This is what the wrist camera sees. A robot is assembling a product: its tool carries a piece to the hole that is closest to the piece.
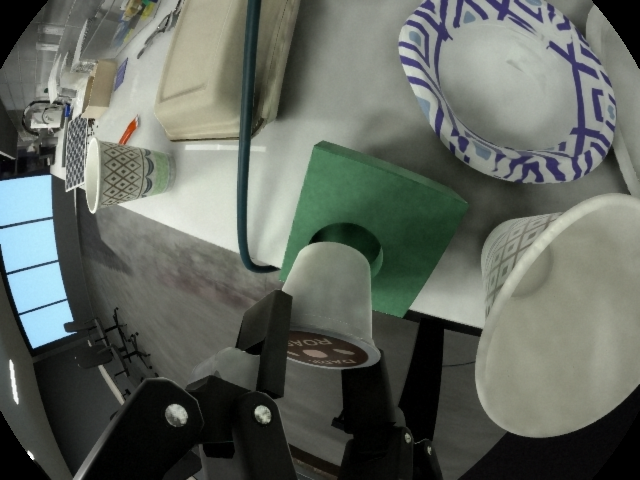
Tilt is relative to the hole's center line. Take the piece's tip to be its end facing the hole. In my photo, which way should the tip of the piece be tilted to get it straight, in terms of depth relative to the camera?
Away from the camera

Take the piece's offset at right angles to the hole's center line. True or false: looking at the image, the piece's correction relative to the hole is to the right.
True

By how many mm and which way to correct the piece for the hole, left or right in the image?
5.2 mm right

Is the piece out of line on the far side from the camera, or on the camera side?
On the camera side, 3.1 mm.

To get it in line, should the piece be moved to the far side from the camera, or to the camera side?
To the far side from the camera, 3.1 mm.

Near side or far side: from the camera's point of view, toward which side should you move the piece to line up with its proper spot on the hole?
Far side
